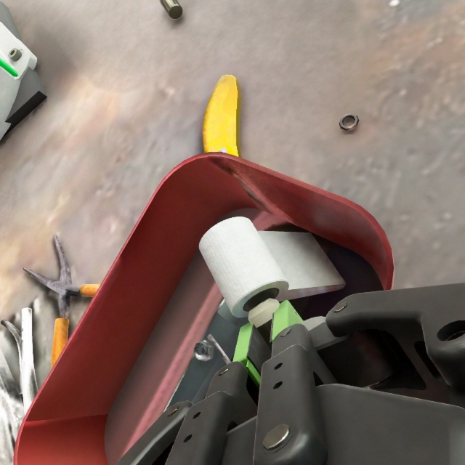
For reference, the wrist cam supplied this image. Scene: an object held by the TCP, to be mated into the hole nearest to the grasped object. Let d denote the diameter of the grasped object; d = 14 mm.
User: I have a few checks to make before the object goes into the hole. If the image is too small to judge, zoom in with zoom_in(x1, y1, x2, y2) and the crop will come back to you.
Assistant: zoom_in(200, 260, 300, 360)
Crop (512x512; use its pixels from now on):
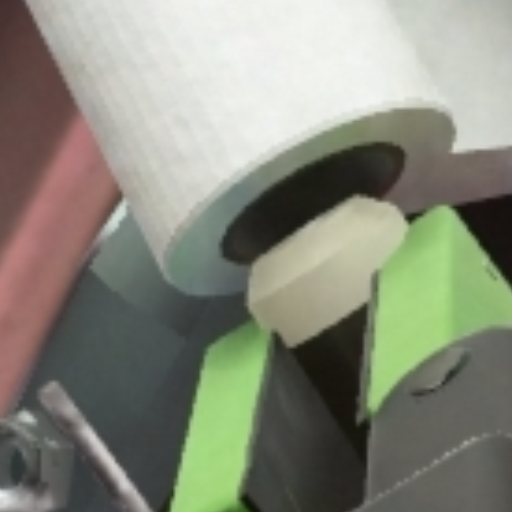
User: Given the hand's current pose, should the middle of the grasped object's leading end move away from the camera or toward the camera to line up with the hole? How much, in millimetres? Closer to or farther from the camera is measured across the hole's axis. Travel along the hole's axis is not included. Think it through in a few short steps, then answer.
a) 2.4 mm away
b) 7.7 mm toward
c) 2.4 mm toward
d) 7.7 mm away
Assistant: Leading end at (305, 230), hole at (314, 204)
Gap along the axis ≈ 2.4 mm
Pushed straight in, it lands at (291, 205)
Its miss has a component of 10.6 px toward the camera
Scale that way ≈ 4.44 px/mm
Offset = 10.6 / 4.44 = 2.4 mm
Answer: a
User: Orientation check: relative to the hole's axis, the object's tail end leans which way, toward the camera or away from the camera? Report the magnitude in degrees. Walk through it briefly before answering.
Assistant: If it were straight, the object would be seen about 70° from end-on
It's seen about 93° from end-on
Its tail end leans 93 - 70 = 23° away from the camera, so its leading end points toward the camera
Answer: Away, 23 deg
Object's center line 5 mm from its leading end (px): (339, 284)
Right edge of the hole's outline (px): (393, 159)
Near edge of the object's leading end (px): (308, 232)
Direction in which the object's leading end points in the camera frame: [-0.54, -0.83, 0.13]
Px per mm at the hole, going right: 12.4
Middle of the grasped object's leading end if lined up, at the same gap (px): (327, 229)
